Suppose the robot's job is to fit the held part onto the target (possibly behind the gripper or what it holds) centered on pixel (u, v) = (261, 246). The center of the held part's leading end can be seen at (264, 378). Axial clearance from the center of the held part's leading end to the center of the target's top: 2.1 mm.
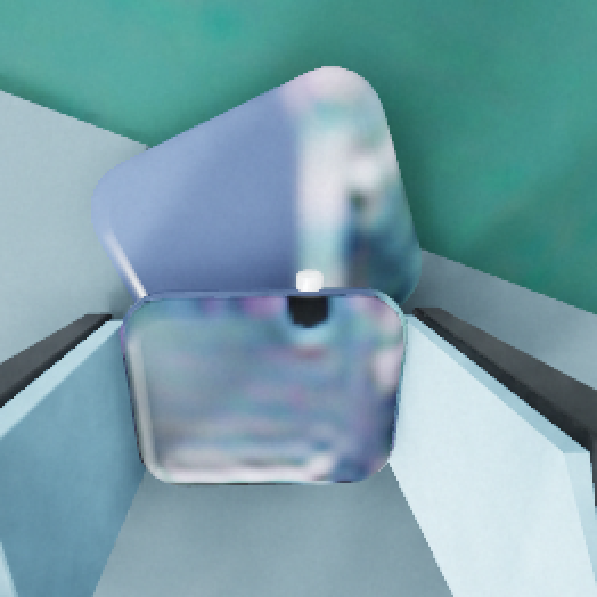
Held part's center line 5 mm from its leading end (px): (265, 391)
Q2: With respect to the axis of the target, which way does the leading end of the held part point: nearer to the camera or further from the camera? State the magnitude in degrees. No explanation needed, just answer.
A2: 2° further
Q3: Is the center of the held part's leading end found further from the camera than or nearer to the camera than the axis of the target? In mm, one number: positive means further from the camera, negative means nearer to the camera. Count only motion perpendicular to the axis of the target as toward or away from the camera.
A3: 22
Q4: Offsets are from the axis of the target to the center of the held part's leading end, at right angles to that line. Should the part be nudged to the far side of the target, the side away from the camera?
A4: No
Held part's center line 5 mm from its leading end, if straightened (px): (265, 392)
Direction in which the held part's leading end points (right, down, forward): [-0.01, -0.36, 0.93]
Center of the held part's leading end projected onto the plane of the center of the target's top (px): (264, 372)
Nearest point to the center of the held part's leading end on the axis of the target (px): (261, 249)
